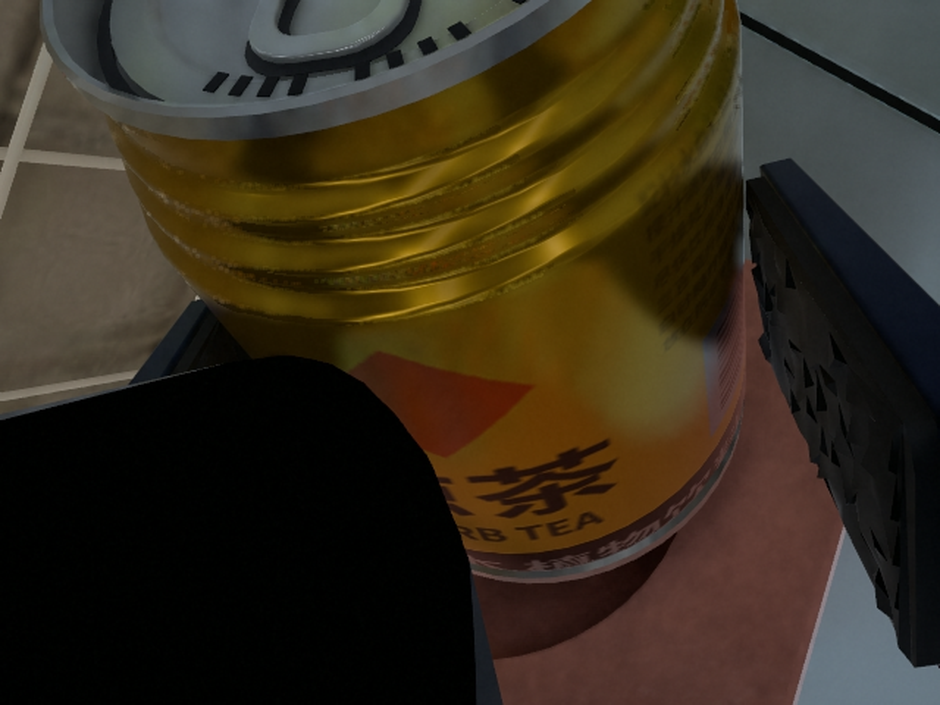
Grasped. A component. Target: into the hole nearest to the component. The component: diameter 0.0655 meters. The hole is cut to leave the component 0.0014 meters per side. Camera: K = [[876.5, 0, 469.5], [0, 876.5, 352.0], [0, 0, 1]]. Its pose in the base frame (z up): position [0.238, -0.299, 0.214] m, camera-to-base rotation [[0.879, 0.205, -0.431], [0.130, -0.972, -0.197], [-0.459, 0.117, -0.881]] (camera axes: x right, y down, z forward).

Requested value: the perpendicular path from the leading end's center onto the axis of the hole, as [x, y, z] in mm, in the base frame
[-7.0, -8.3, 7.6]
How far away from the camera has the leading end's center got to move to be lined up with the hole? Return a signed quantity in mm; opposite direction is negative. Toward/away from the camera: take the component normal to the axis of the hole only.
-3.5
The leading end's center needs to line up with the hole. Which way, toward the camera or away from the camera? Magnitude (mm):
Toward, 3.5 mm
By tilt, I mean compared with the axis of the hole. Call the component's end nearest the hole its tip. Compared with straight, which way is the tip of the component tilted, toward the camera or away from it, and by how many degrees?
Away from the camera, 2°
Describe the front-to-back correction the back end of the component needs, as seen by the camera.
Leaning away from the camera
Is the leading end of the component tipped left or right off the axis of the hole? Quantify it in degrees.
Right, 1°
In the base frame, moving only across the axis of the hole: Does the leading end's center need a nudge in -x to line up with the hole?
Yes
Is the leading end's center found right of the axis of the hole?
Yes
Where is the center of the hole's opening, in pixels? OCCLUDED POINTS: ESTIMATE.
(489, 459)
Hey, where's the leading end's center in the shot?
(543, 396)
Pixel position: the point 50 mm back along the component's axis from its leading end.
(466, 195)
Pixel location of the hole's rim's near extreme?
(560, 643)
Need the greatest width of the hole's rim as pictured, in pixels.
399 px
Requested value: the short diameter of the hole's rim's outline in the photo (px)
343 px
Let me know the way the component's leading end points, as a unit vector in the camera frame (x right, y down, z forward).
[0.26, 0.54, 0.80]
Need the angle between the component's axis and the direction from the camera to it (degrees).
32°
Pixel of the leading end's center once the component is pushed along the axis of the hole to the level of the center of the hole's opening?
(550, 415)
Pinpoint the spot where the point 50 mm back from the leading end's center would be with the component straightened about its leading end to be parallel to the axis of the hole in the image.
(469, 185)
